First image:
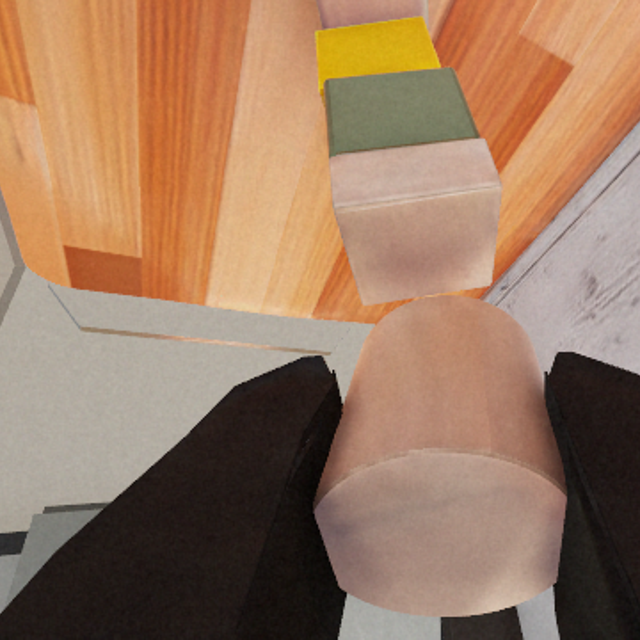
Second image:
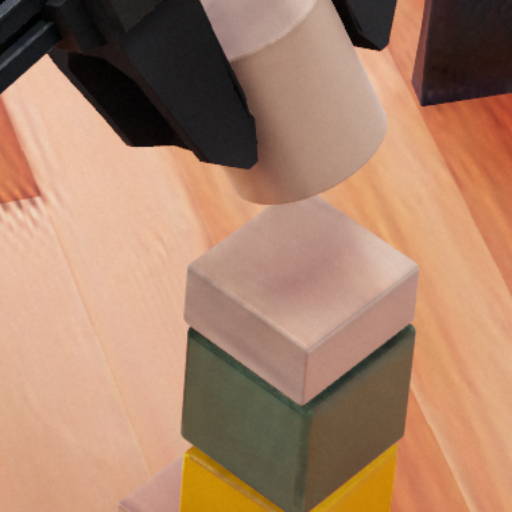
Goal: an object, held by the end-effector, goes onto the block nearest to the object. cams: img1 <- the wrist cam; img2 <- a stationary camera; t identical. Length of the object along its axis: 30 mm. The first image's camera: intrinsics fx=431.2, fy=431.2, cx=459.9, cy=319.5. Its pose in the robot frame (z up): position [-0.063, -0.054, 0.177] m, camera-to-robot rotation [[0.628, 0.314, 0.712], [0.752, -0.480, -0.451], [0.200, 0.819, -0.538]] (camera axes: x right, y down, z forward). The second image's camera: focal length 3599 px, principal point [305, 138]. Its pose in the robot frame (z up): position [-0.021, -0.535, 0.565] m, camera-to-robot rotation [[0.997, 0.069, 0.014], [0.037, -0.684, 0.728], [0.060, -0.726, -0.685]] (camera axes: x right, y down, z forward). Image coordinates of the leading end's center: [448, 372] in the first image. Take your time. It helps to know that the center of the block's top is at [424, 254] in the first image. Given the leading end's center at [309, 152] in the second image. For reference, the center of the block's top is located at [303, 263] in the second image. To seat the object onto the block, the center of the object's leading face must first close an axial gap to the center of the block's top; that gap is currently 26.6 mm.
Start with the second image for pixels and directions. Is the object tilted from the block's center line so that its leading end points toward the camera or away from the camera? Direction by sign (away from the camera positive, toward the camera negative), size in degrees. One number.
-9

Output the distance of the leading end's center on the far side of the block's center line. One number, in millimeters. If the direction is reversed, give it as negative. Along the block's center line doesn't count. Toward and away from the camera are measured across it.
+0.2

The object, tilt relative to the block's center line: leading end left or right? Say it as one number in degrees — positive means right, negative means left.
+27

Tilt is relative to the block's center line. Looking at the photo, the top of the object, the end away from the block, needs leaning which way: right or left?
right
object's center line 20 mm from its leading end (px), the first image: [447, 470]
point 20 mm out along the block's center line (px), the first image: [442, 339]
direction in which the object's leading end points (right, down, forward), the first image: [-0.01, -0.51, 0.86]
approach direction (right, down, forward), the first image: [-0.20, -0.82, 0.54]
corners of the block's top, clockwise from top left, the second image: [183, 263], [299, 180], [422, 264], [307, 351]
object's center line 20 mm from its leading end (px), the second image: [263, 59]
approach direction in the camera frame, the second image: [-0.06, 0.73, 0.68]
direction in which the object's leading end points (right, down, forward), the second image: [0.38, 0.78, 0.50]
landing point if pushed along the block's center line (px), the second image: [300, 262]
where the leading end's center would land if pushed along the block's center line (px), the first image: [423, 252]
